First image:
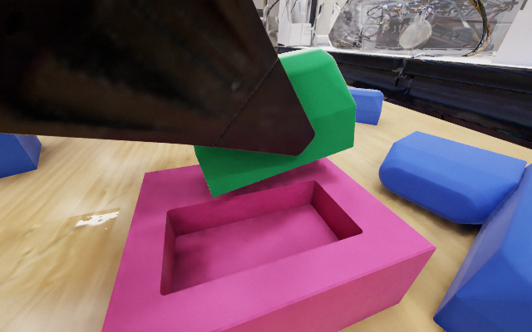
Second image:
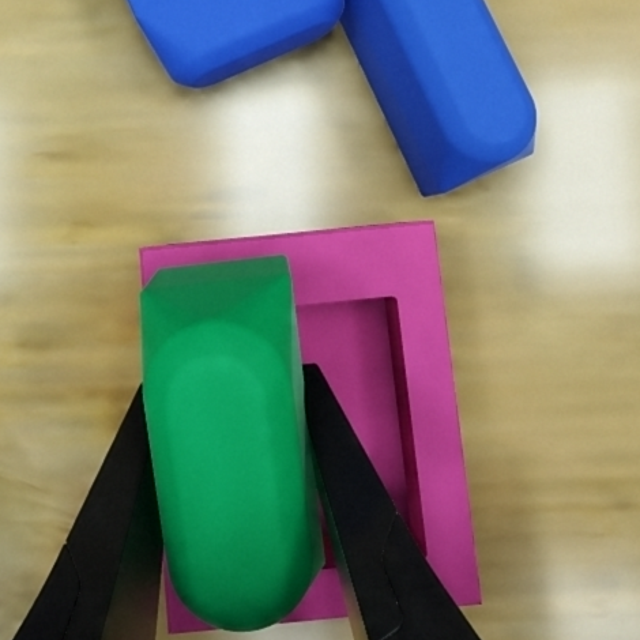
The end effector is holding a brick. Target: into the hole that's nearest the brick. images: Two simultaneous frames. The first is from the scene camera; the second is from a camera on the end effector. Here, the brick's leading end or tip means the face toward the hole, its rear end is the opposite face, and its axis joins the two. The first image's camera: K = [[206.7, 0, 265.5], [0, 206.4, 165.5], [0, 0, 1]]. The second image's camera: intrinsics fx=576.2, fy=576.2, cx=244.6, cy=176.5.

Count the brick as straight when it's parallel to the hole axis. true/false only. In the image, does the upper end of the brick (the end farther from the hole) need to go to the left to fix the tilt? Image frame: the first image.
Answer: false

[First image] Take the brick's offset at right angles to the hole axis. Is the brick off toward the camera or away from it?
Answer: away

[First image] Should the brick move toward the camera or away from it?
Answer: toward

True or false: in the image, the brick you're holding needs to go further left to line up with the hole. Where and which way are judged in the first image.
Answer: True

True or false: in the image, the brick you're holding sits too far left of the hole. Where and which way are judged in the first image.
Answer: False

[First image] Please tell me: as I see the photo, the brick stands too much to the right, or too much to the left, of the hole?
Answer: Too much to the right
